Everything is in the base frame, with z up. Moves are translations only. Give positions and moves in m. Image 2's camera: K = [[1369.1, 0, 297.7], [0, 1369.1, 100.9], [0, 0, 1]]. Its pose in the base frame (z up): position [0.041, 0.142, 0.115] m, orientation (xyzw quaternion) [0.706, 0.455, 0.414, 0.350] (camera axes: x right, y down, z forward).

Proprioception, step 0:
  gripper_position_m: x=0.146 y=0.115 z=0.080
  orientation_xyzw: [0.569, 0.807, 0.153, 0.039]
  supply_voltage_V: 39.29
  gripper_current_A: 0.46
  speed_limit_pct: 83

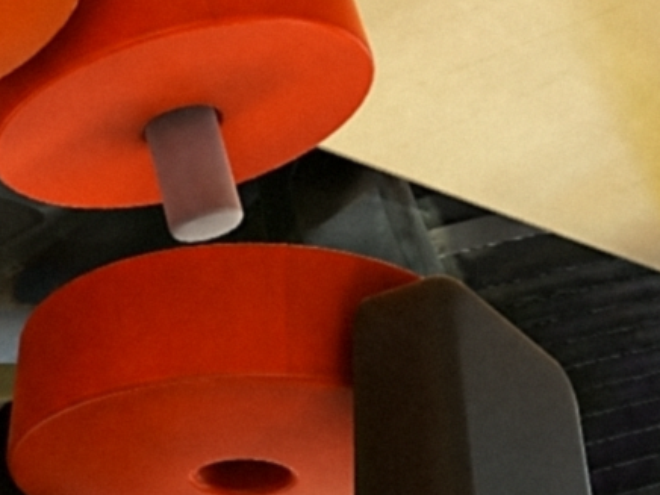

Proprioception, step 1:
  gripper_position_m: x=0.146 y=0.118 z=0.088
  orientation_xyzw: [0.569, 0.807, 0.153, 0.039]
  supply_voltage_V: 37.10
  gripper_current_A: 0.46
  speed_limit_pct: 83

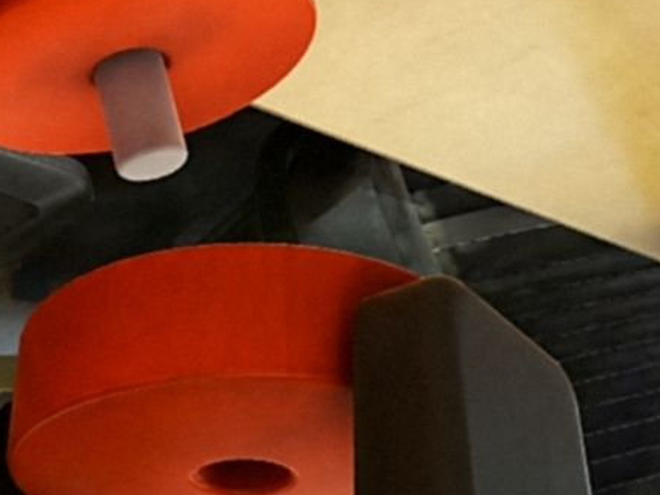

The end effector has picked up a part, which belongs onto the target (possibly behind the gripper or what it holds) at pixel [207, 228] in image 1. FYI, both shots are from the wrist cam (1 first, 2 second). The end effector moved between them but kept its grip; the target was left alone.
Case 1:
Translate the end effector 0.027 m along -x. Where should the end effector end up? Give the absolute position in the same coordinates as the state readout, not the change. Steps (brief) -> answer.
Now at x=0.146 y=0.118 z=0.088
Move by x=-0.027 y=0.000 z=0.000
x: 0.146 - 0.027 = 0.119
y: 0.118 + 0.000 = 0.118
z: 0.088 + 0.000 = 0.088
Answer: x=0.119 y=0.118 z=0.088
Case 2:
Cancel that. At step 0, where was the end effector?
x=0.146 y=0.115 z=0.080
